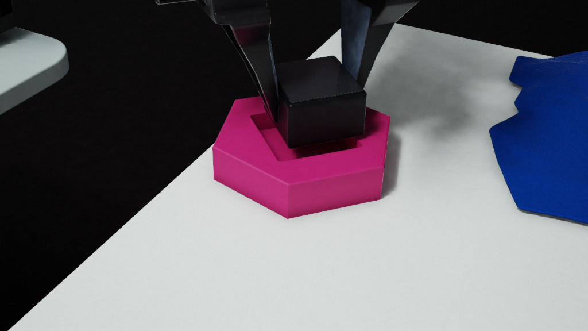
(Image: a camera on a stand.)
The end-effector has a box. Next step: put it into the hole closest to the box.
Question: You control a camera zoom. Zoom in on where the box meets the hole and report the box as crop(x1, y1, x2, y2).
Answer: crop(190, 40, 400, 250)
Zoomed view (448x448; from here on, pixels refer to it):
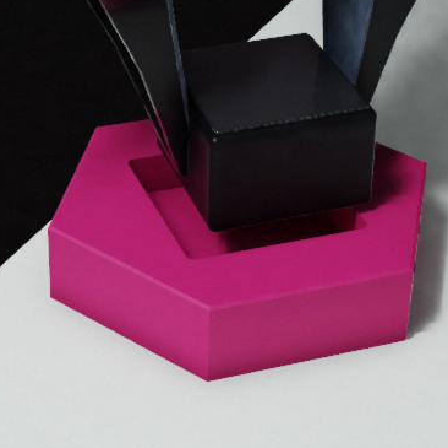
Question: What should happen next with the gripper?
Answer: Shift the box 4.4 mm to the left and 7.1 mm nearer to the camera. Then slide it straight in.
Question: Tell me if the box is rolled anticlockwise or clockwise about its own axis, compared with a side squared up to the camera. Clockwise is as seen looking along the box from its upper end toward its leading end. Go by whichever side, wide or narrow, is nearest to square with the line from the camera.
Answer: anticlockwise
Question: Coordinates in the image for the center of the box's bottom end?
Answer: [261, 174]
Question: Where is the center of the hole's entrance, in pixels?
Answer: [244, 192]
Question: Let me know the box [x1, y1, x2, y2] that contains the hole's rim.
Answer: [126, 133, 370, 260]
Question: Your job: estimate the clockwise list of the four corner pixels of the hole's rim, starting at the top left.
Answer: [126, 160], [293, 133], [370, 227], [188, 260]
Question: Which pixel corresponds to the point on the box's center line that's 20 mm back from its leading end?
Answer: [262, 114]
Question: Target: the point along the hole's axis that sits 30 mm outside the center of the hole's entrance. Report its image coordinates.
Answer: [248, 99]
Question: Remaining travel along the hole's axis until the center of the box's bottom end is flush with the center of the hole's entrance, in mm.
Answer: 2.0 mm
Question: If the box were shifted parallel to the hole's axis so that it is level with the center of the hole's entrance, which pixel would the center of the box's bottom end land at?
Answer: [260, 180]
